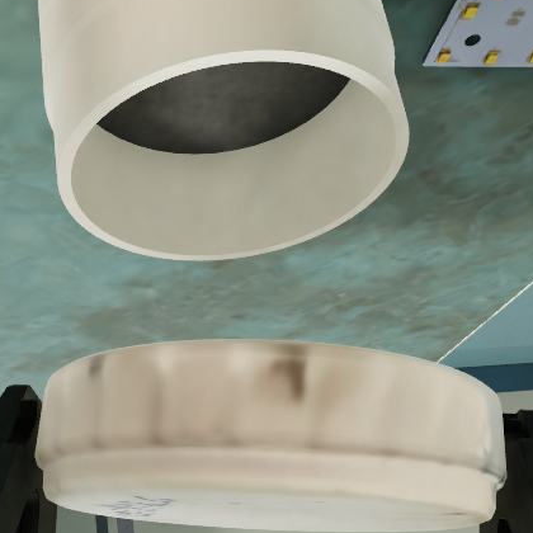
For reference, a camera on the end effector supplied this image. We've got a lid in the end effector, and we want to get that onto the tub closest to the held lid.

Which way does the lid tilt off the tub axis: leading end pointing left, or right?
Right
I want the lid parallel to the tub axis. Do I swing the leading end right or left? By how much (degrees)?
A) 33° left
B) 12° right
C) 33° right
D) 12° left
D
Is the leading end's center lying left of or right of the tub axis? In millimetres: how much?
0.6 mm left
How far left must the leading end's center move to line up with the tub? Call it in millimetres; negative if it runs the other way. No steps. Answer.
-0.6
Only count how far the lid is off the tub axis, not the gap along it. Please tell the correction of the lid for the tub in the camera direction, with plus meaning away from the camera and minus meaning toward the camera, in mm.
-5.1 mm
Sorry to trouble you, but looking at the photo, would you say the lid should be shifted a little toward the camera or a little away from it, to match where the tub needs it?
toward
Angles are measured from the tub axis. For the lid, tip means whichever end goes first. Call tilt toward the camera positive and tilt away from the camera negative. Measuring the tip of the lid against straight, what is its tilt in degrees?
+4°
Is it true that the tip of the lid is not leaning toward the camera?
No
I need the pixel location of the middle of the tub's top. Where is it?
[236, 176]
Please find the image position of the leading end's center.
[271, 403]
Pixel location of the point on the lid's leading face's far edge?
[280, 441]
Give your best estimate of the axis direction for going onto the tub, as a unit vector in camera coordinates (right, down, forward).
[-0.15, -0.92, 0.36]
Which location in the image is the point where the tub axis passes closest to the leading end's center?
[273, 391]
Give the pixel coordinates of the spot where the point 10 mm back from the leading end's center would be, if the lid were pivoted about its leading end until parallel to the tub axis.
[283, 471]
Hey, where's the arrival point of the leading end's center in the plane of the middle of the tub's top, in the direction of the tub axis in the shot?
[235, 194]
